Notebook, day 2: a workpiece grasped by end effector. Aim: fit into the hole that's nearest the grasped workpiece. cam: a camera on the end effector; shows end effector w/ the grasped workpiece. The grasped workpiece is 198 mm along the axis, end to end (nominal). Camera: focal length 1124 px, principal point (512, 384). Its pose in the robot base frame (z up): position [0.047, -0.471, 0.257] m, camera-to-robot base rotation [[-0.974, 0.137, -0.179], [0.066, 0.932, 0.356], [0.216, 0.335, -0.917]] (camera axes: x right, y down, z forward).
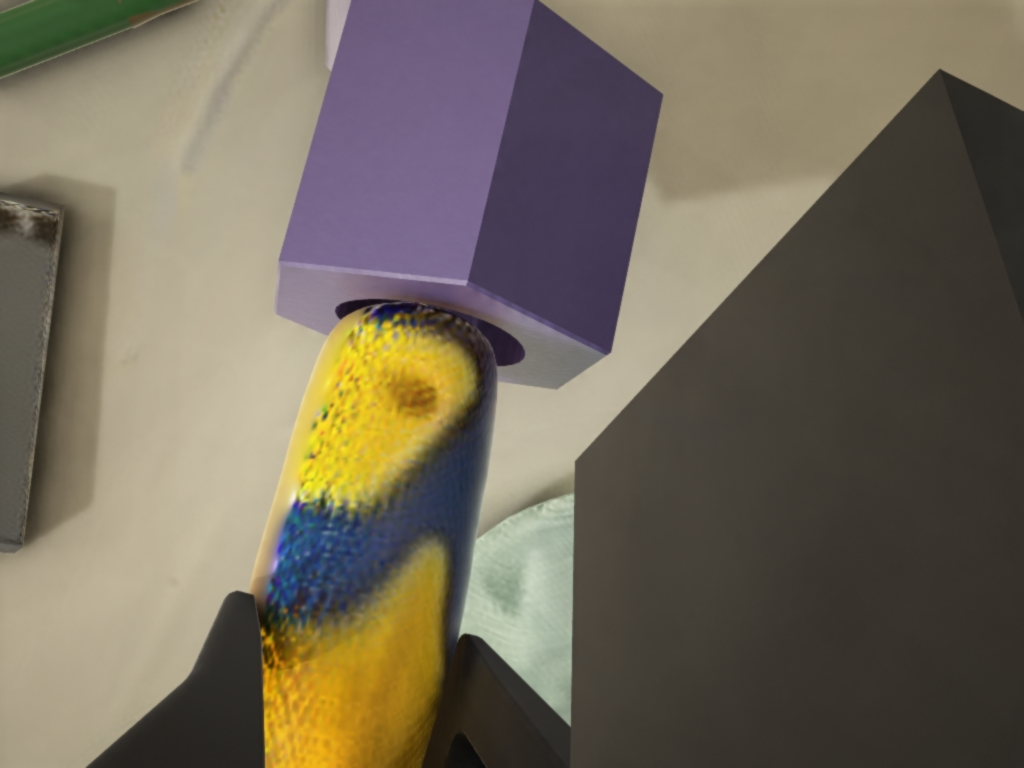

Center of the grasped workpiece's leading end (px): (421, 327)
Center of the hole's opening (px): (432, 333)
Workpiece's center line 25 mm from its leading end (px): (389, 472)
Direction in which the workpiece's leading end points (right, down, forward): [0.16, -0.90, 0.41]
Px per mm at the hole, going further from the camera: 1.5
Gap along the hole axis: 1.4 mm
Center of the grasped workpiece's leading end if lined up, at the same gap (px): (430, 341)
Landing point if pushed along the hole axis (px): (423, 319)
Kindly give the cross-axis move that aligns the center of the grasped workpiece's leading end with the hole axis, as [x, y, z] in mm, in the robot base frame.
[-2.0, 4.7, -6.1]
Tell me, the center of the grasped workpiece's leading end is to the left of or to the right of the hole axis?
Left
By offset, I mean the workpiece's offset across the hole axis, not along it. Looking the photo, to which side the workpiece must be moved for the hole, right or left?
Right
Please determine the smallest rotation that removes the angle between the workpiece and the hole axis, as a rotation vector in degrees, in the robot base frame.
[-10, 4, 1]
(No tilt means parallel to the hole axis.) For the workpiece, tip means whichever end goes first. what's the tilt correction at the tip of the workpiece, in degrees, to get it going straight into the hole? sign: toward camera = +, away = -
+10.7°
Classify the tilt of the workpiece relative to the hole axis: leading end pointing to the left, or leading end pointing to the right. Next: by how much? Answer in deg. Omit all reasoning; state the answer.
1.2° left
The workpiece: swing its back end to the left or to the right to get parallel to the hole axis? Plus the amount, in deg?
1.2° left
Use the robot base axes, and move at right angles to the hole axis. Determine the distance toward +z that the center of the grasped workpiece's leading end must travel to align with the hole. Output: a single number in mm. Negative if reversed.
-6.1
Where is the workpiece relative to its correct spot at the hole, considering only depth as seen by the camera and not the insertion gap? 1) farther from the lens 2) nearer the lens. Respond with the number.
2
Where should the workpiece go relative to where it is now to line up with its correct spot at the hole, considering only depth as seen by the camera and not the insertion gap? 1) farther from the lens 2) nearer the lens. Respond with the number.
1
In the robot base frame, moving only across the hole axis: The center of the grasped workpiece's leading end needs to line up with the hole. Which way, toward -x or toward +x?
-x
